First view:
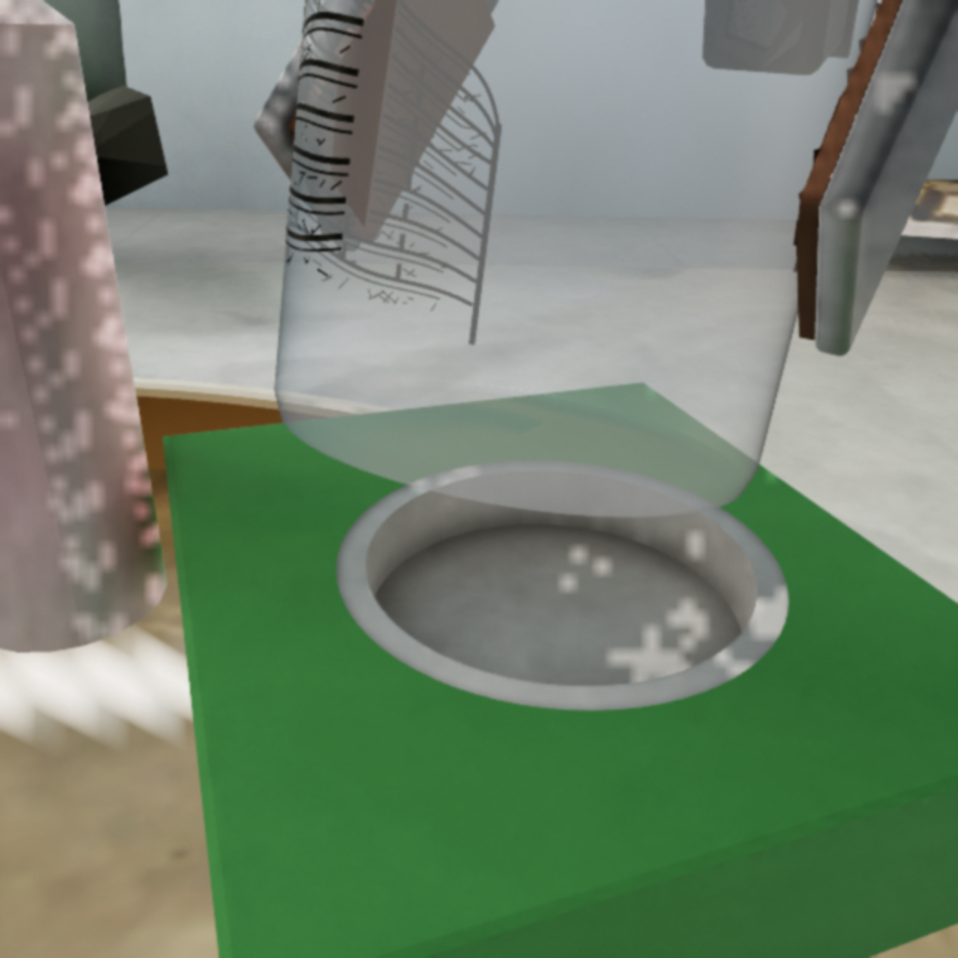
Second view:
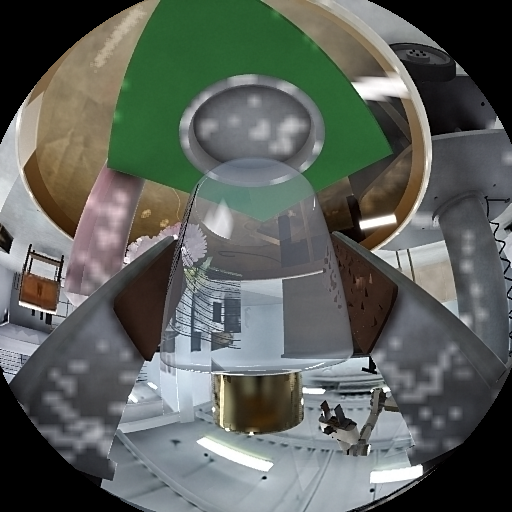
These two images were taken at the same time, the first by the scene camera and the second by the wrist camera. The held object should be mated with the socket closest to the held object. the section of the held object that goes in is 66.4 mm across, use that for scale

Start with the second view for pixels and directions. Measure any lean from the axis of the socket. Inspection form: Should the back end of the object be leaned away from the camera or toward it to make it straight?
The back end should be leaned 12.0° away from the camera.
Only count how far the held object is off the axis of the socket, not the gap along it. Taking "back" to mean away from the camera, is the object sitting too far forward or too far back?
too far back
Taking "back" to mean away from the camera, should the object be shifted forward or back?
forward
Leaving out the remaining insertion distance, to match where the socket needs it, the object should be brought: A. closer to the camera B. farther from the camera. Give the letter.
A
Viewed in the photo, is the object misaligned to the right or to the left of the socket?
Right
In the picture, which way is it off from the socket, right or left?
right
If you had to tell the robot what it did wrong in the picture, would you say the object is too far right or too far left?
I'd say it's too far right.
